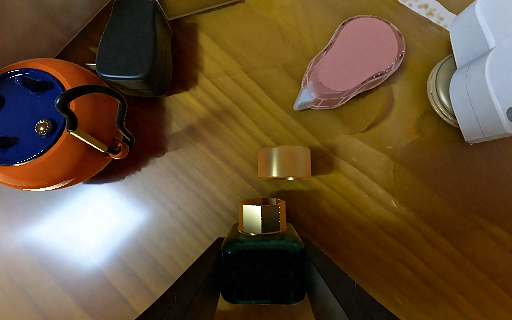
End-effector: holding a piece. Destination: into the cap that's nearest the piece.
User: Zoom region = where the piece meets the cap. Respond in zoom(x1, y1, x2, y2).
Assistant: zoom(140, 140, 320, 320)
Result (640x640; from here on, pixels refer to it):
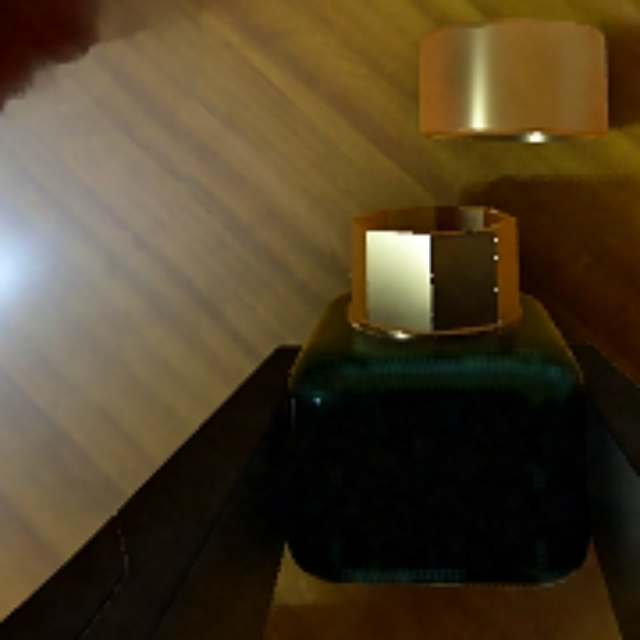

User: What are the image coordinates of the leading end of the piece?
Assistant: (432, 215)

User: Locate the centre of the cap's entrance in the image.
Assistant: (511, 137)

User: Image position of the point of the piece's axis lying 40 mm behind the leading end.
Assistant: (435, 487)

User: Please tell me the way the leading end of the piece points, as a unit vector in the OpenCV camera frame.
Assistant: [-0.01, -1.00, 0.08]

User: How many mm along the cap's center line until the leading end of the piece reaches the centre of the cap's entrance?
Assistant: 12.4 mm

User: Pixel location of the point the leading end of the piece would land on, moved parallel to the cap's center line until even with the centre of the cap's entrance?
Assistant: (433, 135)

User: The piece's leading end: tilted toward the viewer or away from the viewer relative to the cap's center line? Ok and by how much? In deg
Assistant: toward, 4°
